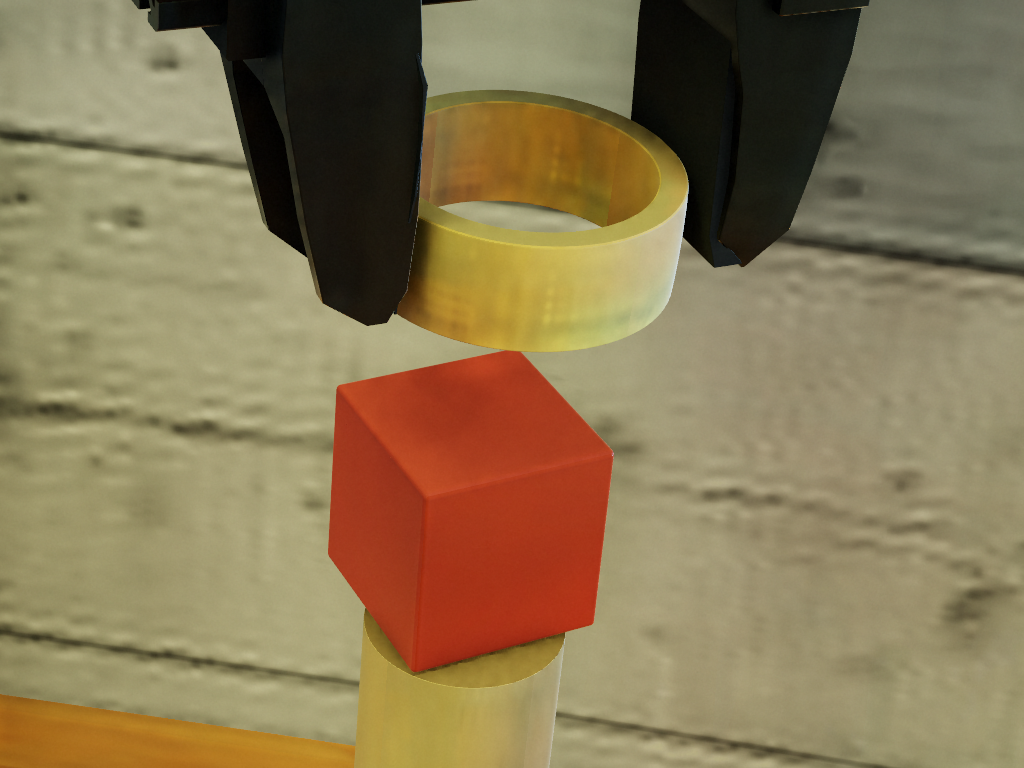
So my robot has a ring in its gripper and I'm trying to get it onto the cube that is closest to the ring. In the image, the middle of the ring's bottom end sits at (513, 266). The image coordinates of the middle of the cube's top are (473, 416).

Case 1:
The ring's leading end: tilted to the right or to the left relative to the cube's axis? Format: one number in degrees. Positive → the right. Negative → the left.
-1

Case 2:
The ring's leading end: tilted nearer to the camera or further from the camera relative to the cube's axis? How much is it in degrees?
Further, 1 degree

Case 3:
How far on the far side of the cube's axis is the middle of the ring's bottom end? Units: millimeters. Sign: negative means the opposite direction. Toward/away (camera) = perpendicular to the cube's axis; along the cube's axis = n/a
-11.8

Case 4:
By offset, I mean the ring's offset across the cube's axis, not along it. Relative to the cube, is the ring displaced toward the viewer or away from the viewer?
Toward the viewer

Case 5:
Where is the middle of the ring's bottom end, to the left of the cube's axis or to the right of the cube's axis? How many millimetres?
Right, 3.4 mm

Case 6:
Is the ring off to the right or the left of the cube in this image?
The right
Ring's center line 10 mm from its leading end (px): (522, 197)
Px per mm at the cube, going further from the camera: 4.0
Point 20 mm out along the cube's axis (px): (485, 293)

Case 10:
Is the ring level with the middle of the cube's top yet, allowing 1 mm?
No
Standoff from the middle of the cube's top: 31.3 mm
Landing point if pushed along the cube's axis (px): (494, 467)
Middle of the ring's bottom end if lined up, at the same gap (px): (491, 219)
